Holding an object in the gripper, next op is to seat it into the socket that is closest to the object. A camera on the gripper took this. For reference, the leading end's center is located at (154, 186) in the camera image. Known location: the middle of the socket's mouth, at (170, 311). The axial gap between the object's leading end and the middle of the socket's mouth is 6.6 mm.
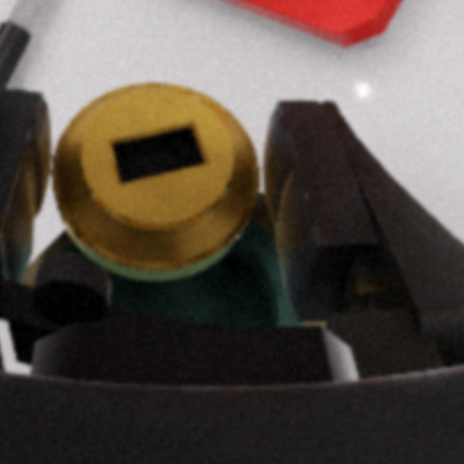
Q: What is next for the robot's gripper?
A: Swing the object's rear end 5 degrees left and 6 degrees farther from the camera, pivoting on its leading end. Move the object 26.9 mm closer to the camera. Then slide it straight in.
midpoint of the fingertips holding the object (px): (157, 136)
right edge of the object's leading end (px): (250, 175)
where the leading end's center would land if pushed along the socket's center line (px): (156, 199)
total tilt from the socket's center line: 8 degrees
